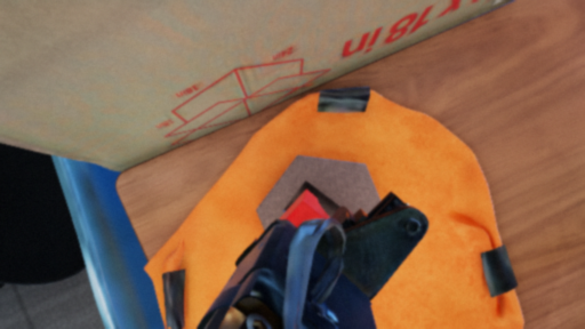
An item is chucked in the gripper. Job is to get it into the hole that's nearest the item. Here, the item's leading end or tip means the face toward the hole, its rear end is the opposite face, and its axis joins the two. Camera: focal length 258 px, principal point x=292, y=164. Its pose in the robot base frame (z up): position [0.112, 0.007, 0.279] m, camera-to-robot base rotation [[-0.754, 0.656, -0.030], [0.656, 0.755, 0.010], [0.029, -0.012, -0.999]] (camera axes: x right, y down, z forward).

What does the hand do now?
Swing the item's rear end 8° to the right and 7° toward the top of the picture, pivoting on its leading end. Turn it 4° anticlockwise, as seen from its rear end. Move the item 3.8 mm to the right and 4.4 mm toward the top of the picture. Then guide it straight in.

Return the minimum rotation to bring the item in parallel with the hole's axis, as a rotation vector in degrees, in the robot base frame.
[0, -11, 0]

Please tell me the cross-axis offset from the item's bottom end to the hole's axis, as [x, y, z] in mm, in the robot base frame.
[-5.7, -0.8, 0.0]

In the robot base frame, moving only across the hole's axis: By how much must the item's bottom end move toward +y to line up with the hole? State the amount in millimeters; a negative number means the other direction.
-0.8

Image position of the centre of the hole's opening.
x=324, y=218

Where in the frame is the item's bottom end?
x=324, y=232

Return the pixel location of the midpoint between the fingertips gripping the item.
x=326, y=239

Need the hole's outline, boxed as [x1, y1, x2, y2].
[282, 180, 366, 257]

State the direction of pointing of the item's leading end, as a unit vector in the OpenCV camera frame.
[0.11, -0.12, 0.99]

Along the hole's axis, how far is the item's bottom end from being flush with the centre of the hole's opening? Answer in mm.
Unclear when looking along the axis: probably 23 to 45 mm. A side view would help.

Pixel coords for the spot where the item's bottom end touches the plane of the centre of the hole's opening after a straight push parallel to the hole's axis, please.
x=319, y=224

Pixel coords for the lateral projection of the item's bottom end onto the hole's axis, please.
x=330, y=226
